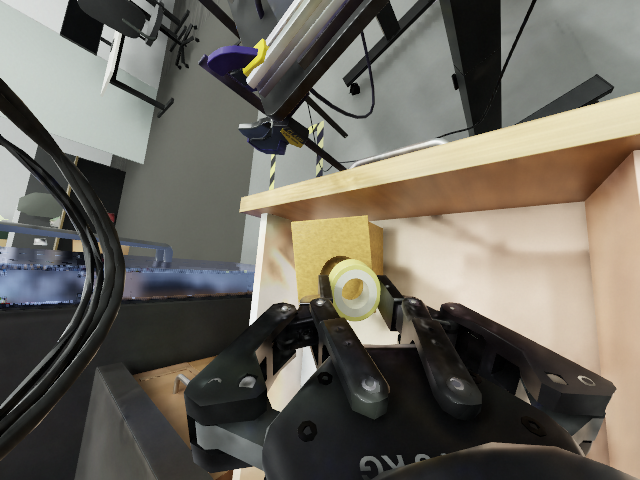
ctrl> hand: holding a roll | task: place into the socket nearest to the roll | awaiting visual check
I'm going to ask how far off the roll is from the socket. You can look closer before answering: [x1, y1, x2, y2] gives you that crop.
[290, 220, 390, 320]
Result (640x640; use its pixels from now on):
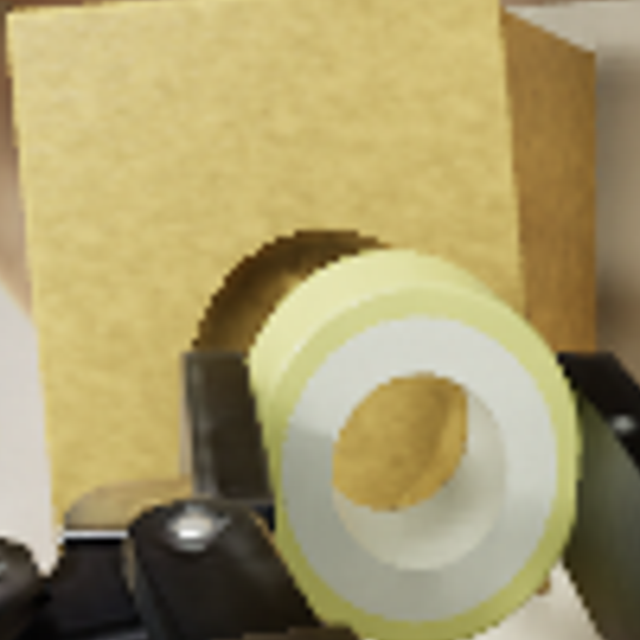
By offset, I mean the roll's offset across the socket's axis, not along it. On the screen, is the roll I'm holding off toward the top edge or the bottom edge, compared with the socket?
top
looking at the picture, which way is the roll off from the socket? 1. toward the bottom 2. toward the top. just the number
2
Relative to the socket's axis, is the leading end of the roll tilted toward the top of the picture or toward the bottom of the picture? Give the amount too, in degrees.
up, 8 degrees
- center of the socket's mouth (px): (329, 391)
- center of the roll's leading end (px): (389, 421)
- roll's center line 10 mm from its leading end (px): (406, 453)
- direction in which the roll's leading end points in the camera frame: [-0.06, -0.15, 0.99]
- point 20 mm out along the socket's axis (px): (356, 422)
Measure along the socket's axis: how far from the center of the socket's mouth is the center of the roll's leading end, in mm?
Hard to tell when looking along the axis: probably 20 to 41 mm. A look from the side would help.
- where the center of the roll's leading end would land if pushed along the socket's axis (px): (347, 379)
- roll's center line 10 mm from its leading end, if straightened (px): (408, 440)
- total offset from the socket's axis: 3 mm
